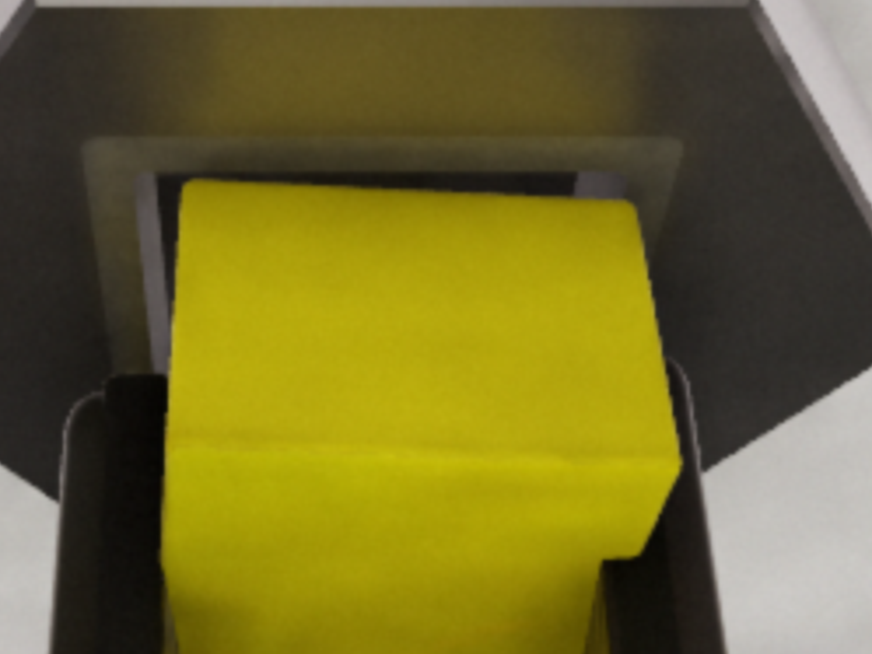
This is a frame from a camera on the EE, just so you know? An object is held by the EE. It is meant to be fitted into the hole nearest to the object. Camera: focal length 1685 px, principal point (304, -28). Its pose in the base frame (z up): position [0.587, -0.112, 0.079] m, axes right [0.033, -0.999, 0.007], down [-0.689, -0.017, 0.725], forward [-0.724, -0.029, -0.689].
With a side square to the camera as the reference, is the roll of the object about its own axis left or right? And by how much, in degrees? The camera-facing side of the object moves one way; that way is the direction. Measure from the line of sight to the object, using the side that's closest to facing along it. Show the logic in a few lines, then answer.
Across its leading end, its midline runs from (174, 332) to (582, 350)
Square to the camera, that would run from (175, 348) to (585, 334)
So it's rolled about 8° right
So: 8° right
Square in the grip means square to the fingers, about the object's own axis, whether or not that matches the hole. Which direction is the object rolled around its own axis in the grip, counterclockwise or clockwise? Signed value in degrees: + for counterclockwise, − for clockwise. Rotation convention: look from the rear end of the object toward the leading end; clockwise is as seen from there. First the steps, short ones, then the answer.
Across its leading end, its midline runs from (174, 332) to (582, 350)
Square in the fingers, that would run from (175, 345) to (585, 336)
So it's rolled about 7° clockwise
So: -7
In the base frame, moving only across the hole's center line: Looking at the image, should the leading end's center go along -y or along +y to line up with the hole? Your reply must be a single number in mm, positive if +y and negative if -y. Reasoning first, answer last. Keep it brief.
Move right ≈ -0.6 mm, along [0.09, -1.00, 0.00]
Move to the far side ≈ 2.1 mm, along [-1.00, -0.09, 0.00]
y: -0.6 × -1.0 + 2.1 × -0.09 = 0.4 mm
So: 0.4
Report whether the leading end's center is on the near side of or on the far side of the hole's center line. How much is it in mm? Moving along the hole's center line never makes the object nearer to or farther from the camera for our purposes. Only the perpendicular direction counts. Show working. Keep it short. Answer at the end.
Leading end at (379, 341), hole at (370, 333)
Gap along the axis ≈ 1.9 mm
Pushed straight in, it lands at (378, 315)
Its miss has a component of 17.7 px to the near side
Scale that way ≈ 8.26 px/mm
Offset = 17.7 / 8.26 = 2.1 mm
So: 2.1 mm to the near side
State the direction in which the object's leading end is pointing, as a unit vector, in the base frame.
[-0.03, -0.01, -1.00]
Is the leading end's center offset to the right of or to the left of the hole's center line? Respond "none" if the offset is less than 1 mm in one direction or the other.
none
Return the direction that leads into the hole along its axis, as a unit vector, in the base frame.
[0.00, 0.00, -1.00]
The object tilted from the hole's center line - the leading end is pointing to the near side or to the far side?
far side
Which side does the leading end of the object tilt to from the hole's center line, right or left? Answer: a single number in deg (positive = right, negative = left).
0
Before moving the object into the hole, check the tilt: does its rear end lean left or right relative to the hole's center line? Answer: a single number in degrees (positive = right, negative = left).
0
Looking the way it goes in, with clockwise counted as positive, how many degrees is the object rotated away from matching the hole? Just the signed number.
+4
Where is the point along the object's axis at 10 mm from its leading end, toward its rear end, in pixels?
(385, 485)
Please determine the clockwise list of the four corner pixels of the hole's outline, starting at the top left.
(132, 172), (629, 172), (558, 460), (163, 461)
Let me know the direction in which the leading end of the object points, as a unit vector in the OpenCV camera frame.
[0.00, -0.70, 0.71]
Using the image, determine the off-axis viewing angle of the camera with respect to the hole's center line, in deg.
59
